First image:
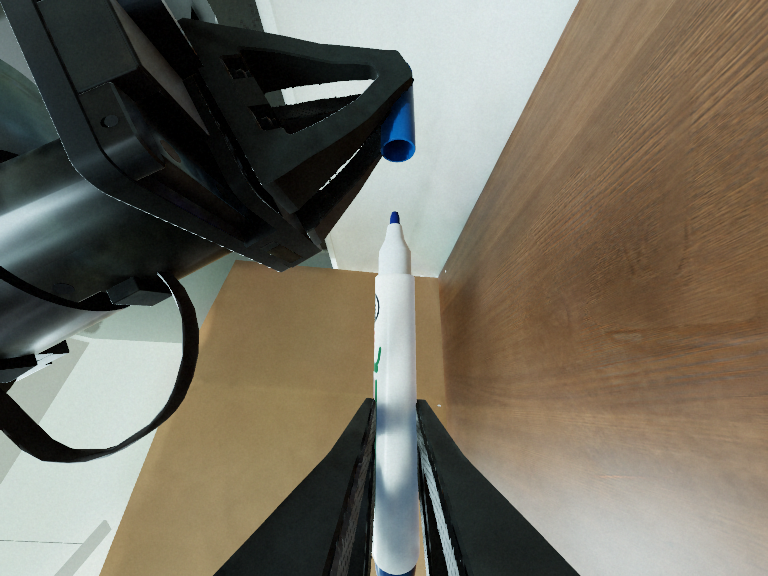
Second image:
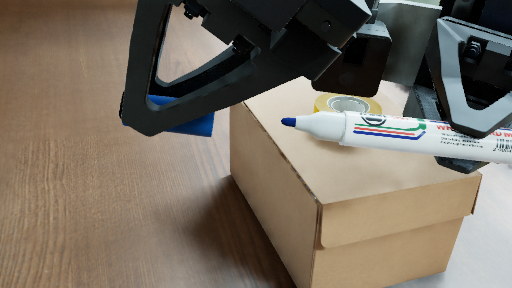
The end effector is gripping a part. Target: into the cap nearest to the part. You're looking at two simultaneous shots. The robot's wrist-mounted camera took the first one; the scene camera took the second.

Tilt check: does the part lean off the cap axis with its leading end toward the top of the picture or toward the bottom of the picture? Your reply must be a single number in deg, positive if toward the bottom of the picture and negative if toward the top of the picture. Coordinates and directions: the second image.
1
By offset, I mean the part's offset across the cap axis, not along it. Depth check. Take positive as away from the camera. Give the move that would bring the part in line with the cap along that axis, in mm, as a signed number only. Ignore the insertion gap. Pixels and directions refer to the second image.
-2
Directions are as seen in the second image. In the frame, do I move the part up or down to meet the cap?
down
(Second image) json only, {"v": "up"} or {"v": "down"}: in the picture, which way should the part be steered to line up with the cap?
{"v": "down"}
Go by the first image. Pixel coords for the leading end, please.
[394, 211]
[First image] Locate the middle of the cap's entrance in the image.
[398, 151]
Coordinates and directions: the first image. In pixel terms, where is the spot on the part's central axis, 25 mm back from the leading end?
[394, 270]
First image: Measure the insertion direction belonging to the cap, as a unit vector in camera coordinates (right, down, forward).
[-0.01, -0.99, 0.13]
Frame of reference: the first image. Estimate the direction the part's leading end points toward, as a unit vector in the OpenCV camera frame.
[0.01, -0.99, 0.14]
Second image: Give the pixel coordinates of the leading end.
[280, 120]
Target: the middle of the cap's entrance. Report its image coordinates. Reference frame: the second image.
[213, 120]
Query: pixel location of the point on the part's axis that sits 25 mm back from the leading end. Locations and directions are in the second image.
[336, 127]
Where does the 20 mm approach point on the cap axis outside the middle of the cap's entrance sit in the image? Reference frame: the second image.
[259, 125]
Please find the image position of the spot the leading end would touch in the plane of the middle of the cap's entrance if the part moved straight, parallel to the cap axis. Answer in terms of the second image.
[214, 112]
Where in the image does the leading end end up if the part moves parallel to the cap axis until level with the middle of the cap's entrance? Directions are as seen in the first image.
[394, 146]
